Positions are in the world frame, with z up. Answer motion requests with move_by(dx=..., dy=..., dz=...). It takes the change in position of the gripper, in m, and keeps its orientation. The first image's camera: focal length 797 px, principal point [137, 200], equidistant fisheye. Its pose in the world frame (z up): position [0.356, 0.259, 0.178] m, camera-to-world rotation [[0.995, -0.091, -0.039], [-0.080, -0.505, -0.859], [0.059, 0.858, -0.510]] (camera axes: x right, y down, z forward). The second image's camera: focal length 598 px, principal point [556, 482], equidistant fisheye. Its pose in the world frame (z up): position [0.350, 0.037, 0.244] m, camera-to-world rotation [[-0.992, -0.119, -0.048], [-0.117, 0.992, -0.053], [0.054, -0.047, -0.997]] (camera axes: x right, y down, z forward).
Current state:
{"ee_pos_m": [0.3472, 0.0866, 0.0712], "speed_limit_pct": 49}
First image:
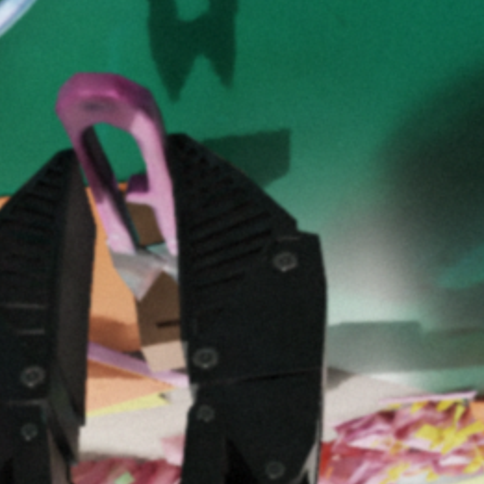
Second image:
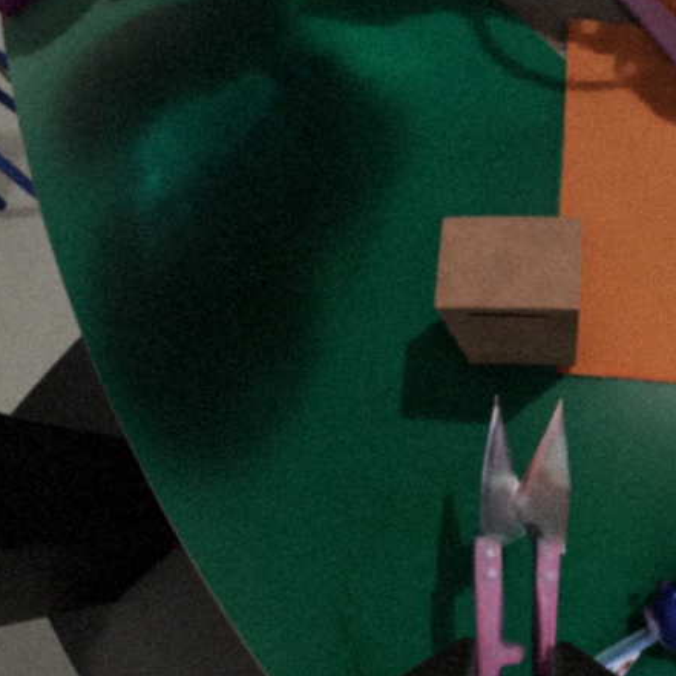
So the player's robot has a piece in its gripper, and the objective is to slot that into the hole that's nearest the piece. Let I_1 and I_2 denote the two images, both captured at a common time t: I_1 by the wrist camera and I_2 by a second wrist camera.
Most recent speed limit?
49%
